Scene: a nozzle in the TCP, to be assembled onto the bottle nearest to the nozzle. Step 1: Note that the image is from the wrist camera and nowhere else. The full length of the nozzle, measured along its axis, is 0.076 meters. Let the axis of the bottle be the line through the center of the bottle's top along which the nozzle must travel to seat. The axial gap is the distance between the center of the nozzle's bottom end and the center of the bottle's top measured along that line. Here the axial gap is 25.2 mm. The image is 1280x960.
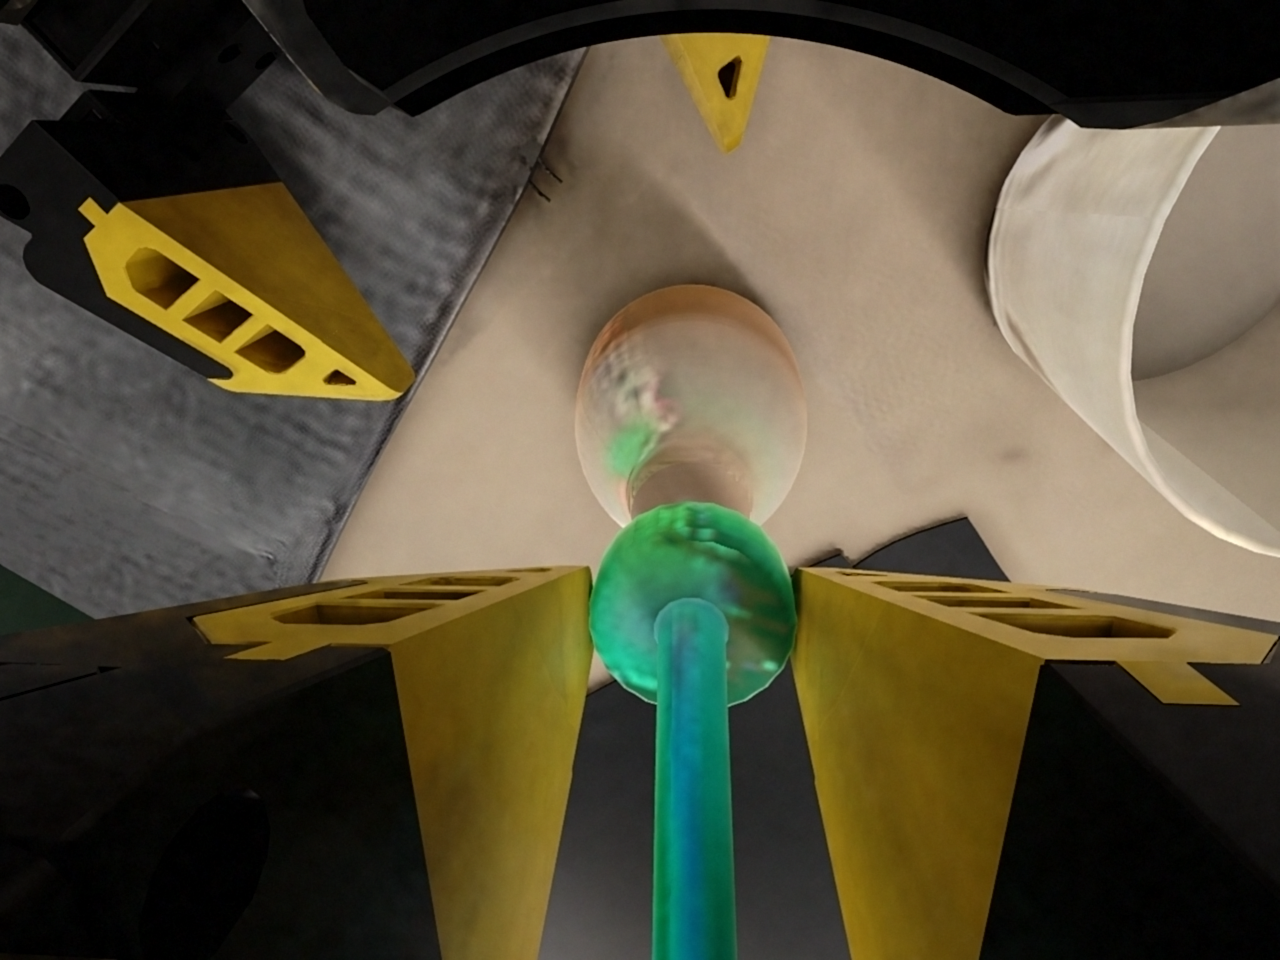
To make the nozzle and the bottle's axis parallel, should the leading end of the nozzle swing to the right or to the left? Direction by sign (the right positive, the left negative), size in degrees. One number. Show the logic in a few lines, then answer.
Leading end at [692, 589]
50 mm back along its center line: [687, 850]
If it were straight, that would be at [695, 901]
The difference has a component of 7.4 px to the left
At about 10.83 px/mm, that's 7.4 / 10.83 = 0.7 mm
Its rear end leans asin(0.7 / 50) = 1° that way, so its leading end points to the right
So: -1
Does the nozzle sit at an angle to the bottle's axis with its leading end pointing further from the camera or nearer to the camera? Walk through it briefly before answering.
If it were straight, the nozzle would be seen about 36° from end-on
It's seen about 28° from end-on
Its rear end leans 36 - 28 = 8° nearer to the camera, so its leading end points further from the camera
So: further
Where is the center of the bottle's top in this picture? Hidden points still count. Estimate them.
[690, 516]
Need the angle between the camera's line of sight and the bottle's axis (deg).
29
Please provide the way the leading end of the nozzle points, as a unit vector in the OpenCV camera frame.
[0.09, -0.30, 0.95]
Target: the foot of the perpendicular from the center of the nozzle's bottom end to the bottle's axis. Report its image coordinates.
[690, 590]
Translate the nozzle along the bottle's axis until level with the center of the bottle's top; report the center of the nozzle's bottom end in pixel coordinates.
[691, 516]
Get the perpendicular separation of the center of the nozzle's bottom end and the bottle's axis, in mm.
0.3
